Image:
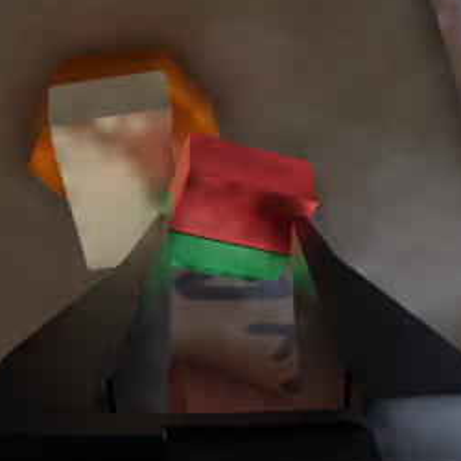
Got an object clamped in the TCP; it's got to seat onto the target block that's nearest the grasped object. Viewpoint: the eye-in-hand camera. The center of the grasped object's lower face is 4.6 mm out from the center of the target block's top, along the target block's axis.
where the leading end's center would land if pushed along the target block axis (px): (230, 175)
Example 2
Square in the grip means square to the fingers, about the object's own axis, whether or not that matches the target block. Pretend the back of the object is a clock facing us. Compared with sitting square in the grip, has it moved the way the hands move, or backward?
It has moved the way the hands move, 20°.
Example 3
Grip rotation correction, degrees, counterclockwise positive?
+20°
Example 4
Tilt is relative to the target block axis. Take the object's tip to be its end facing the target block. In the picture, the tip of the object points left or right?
right
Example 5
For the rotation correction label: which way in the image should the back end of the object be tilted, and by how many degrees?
Right, 8°
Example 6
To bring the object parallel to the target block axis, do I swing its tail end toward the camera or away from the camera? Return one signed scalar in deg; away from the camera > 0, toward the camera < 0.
10
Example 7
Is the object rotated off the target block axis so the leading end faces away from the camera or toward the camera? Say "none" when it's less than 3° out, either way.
away
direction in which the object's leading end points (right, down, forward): [-0.12, -0.67, 0.74]
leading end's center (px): (233, 188)
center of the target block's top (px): (123, 199)
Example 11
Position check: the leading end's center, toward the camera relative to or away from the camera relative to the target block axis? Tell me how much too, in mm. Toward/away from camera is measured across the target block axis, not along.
toward, 1.7 mm
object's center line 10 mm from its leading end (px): (235, 214)
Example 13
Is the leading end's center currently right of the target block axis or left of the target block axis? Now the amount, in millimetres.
right, 28.2 mm
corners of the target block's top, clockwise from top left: (46, 126), (171, 107), (186, 257), (88, 272)
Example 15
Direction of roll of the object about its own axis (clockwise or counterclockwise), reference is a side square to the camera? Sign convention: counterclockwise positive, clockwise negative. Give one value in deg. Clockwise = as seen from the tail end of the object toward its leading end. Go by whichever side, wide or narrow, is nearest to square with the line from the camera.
-21
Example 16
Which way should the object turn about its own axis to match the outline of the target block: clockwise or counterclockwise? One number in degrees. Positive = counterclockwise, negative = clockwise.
20
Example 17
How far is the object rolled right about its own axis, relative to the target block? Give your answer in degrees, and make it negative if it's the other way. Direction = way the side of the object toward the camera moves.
20
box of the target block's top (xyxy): [46, 107, 186, 272]
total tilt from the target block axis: 12°
